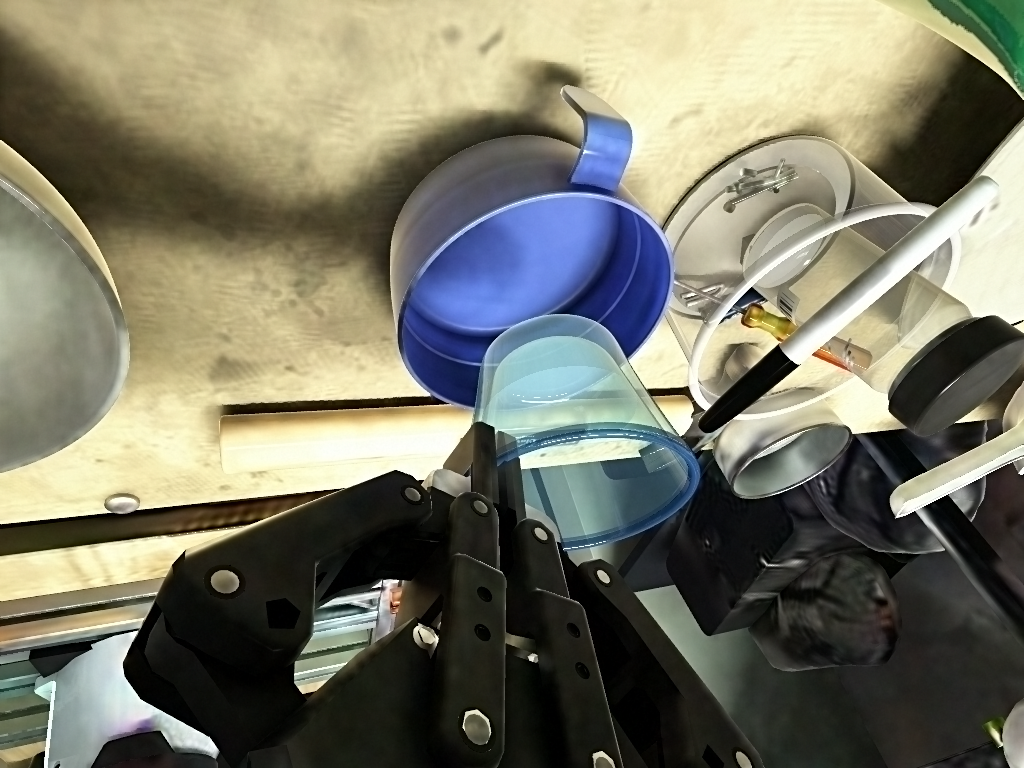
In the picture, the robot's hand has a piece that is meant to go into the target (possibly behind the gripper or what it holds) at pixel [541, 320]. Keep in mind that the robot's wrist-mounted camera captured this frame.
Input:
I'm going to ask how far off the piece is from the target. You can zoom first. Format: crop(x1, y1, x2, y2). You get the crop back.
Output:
crop(280, 40, 800, 560)
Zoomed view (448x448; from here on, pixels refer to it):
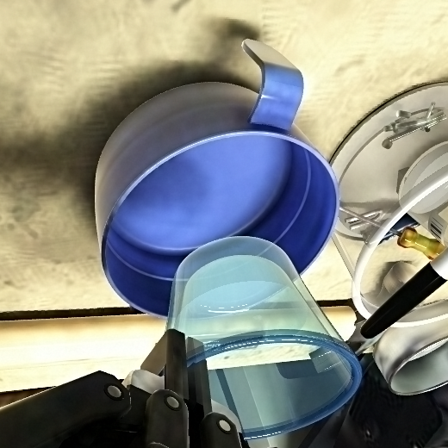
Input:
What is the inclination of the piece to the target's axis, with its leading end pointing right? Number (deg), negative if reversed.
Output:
9
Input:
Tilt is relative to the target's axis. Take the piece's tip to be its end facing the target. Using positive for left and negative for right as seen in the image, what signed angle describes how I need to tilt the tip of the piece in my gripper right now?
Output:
9°
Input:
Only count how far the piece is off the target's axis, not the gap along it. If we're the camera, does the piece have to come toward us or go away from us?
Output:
toward us
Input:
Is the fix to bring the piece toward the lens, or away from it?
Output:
Toward the lens, 14 mm.
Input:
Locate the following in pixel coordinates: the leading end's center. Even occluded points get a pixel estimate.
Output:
[231, 274]
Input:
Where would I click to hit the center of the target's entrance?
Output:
[224, 241]
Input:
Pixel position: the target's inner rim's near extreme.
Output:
[185, 150]
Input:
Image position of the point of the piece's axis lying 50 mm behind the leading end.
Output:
[251, 371]
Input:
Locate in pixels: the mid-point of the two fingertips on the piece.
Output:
[171, 353]
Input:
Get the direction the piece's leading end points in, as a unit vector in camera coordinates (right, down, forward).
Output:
[-0.12, -0.79, 0.61]
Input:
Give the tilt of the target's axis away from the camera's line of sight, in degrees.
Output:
47 deg
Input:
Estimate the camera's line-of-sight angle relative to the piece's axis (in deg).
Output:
51 deg
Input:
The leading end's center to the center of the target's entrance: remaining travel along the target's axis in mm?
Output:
7 mm
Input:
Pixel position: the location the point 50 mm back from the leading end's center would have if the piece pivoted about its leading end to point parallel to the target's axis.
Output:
[271, 365]
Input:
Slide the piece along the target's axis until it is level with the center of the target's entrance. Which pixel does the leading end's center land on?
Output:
[227, 263]
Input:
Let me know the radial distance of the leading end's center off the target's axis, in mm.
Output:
14 mm
